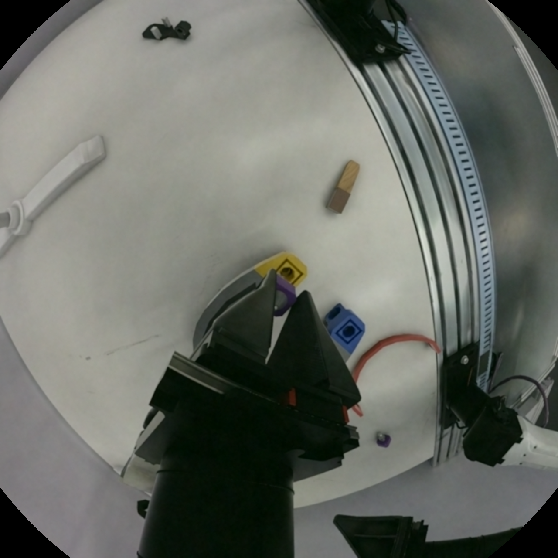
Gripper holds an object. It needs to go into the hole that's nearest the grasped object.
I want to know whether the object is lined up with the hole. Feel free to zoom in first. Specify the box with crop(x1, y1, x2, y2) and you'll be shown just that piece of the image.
crop(220, 230, 320, 330)
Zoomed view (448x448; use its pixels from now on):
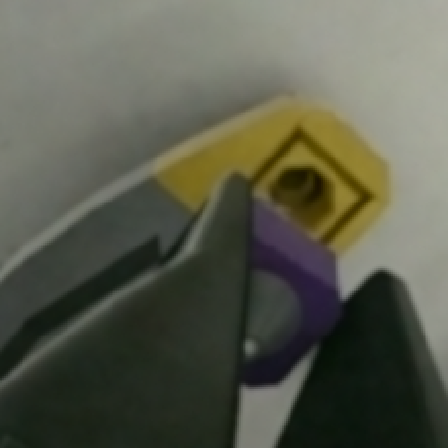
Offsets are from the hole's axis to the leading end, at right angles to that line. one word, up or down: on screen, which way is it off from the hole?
up
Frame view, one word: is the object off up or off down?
up
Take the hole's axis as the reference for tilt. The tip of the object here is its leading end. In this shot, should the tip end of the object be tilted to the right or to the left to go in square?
It should be tilted to the left.
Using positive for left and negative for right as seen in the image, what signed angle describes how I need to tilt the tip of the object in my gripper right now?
4°
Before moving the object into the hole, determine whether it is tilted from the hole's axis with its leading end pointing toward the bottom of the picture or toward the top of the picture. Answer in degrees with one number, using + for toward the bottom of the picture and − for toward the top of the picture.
-12
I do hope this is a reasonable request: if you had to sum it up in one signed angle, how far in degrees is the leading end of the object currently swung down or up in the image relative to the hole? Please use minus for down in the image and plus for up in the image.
+12°
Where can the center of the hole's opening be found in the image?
(300,199)
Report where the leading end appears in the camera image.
(258,207)
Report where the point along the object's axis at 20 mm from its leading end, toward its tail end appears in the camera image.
(253,265)
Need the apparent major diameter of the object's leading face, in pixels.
38 px
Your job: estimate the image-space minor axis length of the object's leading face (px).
34 px
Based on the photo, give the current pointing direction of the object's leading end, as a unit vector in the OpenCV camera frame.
[0.03, -0.44, 0.90]
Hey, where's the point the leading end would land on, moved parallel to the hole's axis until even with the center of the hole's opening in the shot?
(253,179)
